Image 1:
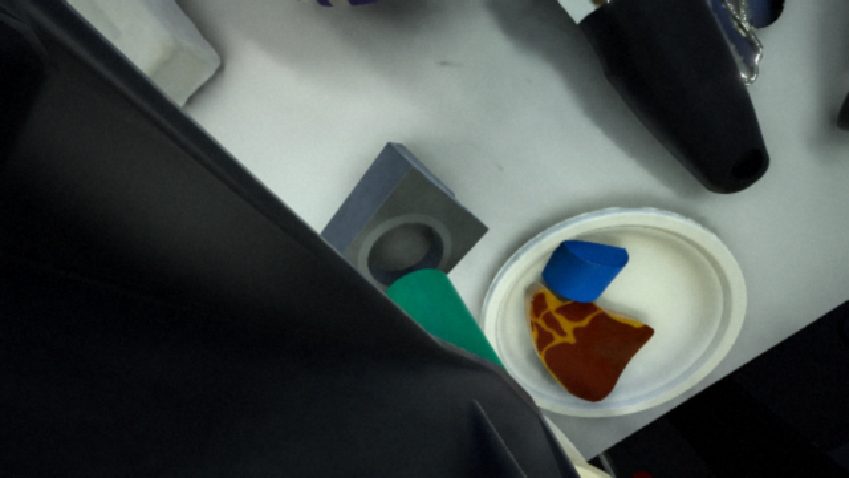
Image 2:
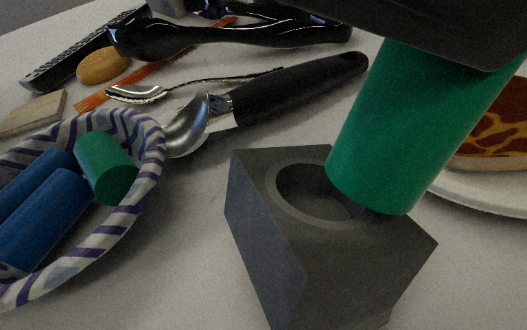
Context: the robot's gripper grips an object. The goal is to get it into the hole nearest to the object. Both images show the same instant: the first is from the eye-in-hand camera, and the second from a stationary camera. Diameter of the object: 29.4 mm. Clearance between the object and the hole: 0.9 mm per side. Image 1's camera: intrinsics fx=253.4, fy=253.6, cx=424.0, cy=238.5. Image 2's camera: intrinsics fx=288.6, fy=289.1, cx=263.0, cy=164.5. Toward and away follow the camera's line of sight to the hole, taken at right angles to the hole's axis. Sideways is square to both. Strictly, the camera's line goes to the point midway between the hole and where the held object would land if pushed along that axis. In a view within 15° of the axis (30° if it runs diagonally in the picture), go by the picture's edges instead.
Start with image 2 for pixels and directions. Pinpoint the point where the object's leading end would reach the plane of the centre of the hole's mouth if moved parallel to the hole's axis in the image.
[358, 202]

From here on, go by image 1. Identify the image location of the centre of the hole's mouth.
[407, 257]

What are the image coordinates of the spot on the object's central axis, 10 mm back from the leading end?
[426, 315]

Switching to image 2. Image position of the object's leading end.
[367, 182]

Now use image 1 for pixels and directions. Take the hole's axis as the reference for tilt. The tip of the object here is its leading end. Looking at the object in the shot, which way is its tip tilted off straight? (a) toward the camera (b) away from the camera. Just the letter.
a

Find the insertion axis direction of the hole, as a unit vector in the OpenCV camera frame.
[-0.34, -0.52, 0.78]

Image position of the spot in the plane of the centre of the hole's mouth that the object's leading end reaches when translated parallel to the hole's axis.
[410, 281]

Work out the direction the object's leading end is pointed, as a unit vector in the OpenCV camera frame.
[-0.37, -0.59, 0.71]

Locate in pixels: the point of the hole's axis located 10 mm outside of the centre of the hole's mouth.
[415, 273]

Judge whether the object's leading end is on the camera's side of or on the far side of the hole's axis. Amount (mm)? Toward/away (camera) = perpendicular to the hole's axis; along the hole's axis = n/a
13.0 mm to the far side

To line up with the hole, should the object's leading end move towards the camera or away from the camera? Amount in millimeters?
13.0 mm towards

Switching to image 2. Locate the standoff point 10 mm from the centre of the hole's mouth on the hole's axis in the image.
[328, 164]

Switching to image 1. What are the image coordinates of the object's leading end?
[416, 295]

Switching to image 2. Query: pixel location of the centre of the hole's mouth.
[320, 188]
